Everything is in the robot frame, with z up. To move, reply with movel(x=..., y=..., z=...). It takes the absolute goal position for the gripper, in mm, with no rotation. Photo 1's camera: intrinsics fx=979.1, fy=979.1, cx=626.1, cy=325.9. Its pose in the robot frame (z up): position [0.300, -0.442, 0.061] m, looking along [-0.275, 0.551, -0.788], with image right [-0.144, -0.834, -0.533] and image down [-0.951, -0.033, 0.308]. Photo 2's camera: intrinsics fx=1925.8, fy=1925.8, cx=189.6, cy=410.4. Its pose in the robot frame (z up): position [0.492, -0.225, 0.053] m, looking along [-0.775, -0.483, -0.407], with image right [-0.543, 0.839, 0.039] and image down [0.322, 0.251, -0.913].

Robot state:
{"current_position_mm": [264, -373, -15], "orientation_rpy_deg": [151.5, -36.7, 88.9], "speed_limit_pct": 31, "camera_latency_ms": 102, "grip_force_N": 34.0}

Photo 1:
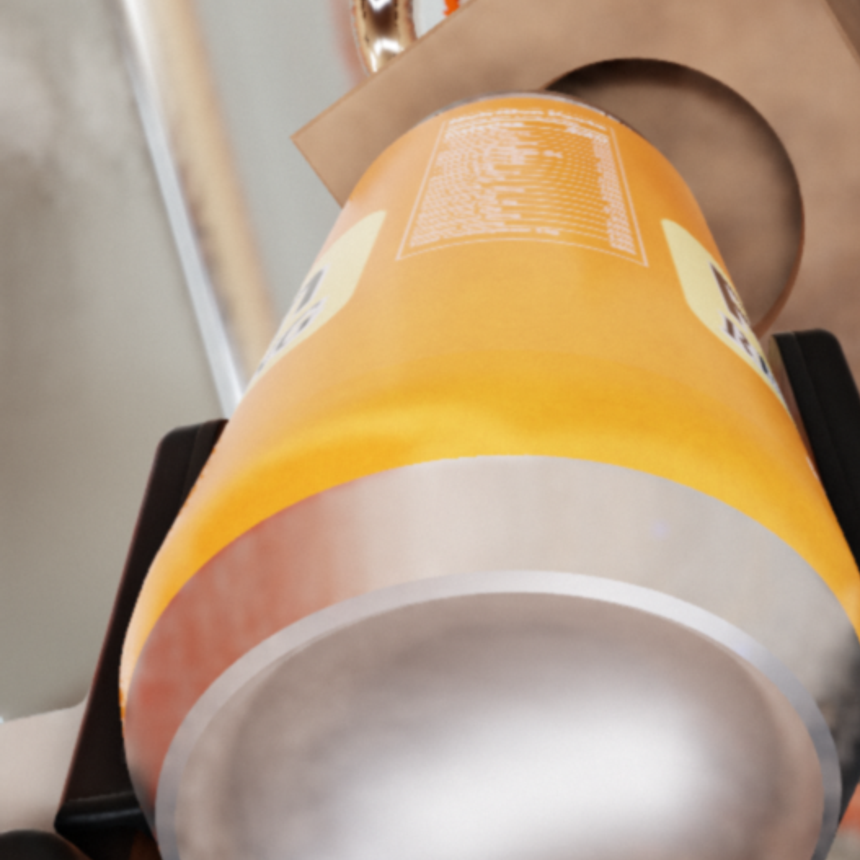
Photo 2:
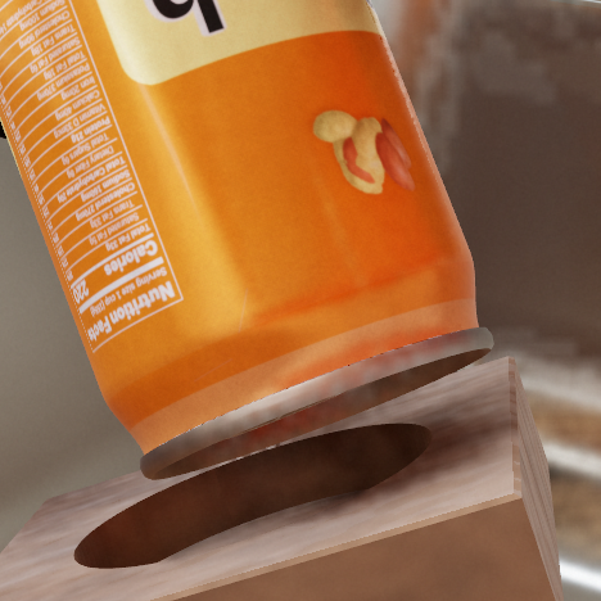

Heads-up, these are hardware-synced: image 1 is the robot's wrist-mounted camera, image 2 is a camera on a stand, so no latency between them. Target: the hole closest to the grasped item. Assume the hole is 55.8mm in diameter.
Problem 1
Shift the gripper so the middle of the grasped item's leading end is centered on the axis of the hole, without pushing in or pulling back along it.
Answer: movel(x=264, y=-388, z=-22)
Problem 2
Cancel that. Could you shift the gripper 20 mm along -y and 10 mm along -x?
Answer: movel(x=254, y=-393, z=-15)
